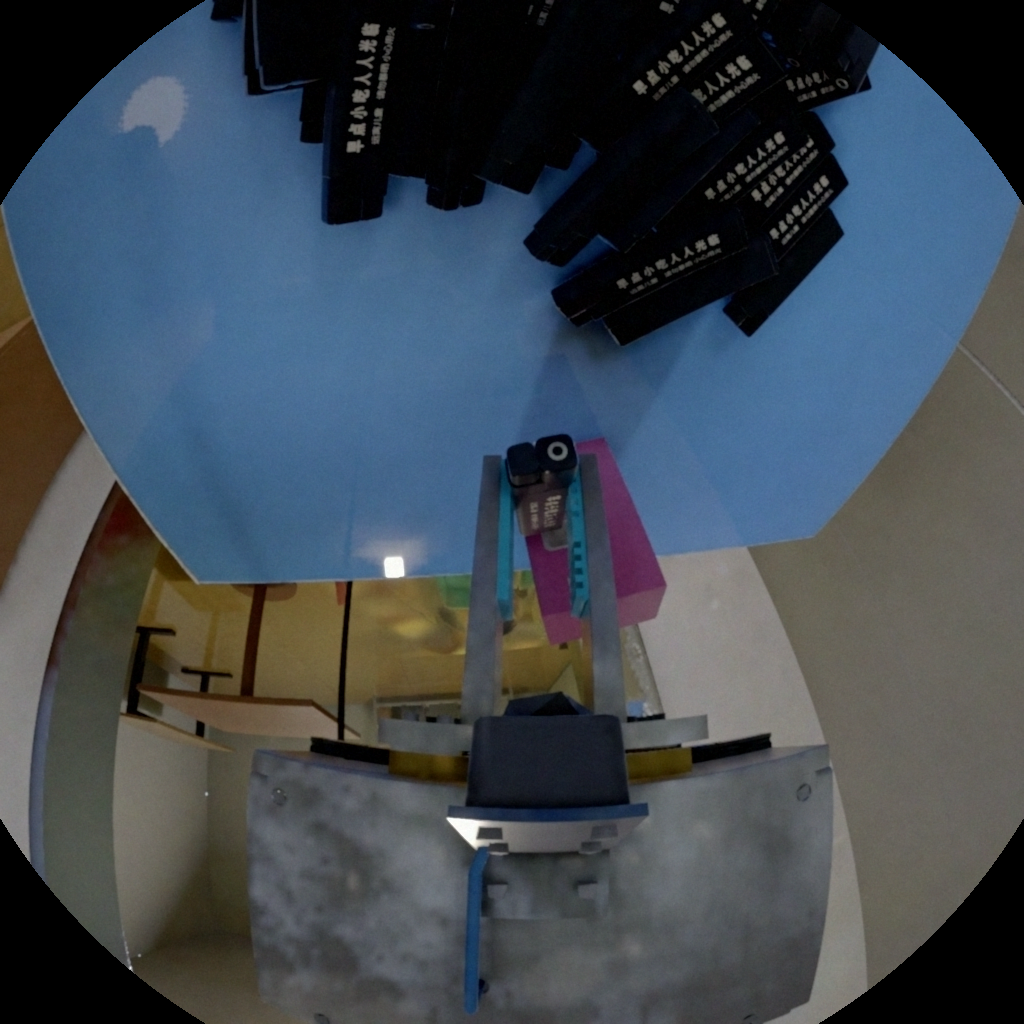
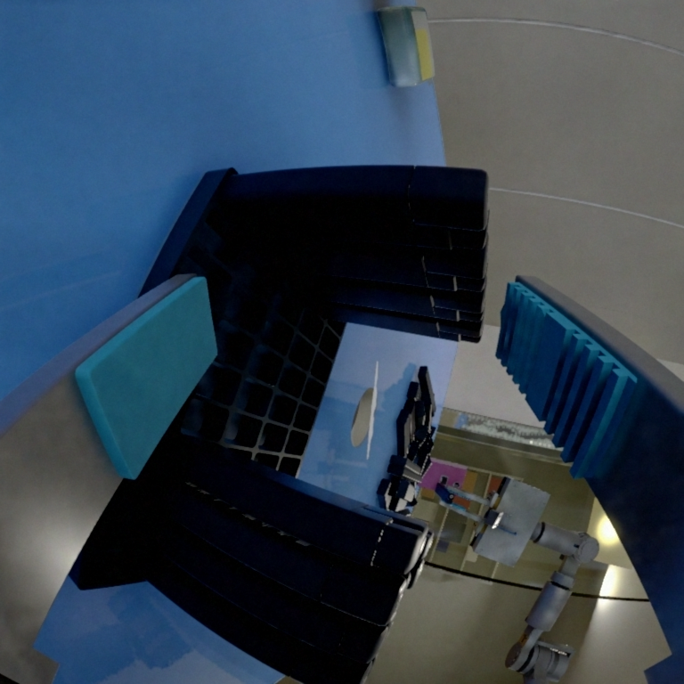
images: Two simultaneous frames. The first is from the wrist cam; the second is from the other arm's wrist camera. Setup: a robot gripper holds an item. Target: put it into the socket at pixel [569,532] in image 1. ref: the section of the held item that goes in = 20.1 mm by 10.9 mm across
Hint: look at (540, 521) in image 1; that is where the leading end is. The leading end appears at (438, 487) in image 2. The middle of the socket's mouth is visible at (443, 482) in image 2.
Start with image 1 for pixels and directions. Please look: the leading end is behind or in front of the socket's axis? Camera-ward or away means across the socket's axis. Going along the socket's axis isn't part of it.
behind
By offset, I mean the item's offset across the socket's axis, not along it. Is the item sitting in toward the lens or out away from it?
out
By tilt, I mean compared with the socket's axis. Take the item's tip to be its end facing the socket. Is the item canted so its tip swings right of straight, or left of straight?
Left
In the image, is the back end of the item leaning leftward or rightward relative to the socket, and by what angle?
Rightward, 4.1°
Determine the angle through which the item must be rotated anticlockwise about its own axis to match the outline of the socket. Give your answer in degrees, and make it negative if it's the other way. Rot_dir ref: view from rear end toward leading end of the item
1.3
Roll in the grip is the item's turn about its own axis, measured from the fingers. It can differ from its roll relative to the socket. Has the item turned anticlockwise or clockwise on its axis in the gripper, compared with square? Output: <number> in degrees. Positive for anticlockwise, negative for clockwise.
10.5
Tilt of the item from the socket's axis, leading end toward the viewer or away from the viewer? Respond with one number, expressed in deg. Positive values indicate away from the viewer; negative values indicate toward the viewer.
22.4
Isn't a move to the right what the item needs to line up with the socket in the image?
Yes
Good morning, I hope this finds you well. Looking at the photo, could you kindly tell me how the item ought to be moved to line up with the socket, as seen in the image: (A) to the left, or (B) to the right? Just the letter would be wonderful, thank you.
B
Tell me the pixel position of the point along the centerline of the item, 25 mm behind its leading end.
(540, 507)
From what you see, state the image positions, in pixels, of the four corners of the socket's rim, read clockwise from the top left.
(544, 527), (588, 516), (595, 537), (549, 548)
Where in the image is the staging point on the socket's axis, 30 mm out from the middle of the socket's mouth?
(564, 490)
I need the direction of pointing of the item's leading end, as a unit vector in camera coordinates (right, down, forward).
[0.06, 0.26, 0.96]
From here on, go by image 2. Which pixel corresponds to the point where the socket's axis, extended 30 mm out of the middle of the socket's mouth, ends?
(441, 485)
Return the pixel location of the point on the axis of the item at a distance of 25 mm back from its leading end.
(442, 491)
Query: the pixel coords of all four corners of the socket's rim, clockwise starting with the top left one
(441, 476), (447, 477), (444, 487), (438, 486)
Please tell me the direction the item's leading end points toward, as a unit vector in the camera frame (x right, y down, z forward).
[-0.01, 0.14, 0.99]
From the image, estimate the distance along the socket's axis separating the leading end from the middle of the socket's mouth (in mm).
5
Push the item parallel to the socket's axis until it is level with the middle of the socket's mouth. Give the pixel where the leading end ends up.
(438, 487)
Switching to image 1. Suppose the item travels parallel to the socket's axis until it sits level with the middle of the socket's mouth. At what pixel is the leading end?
(541, 527)
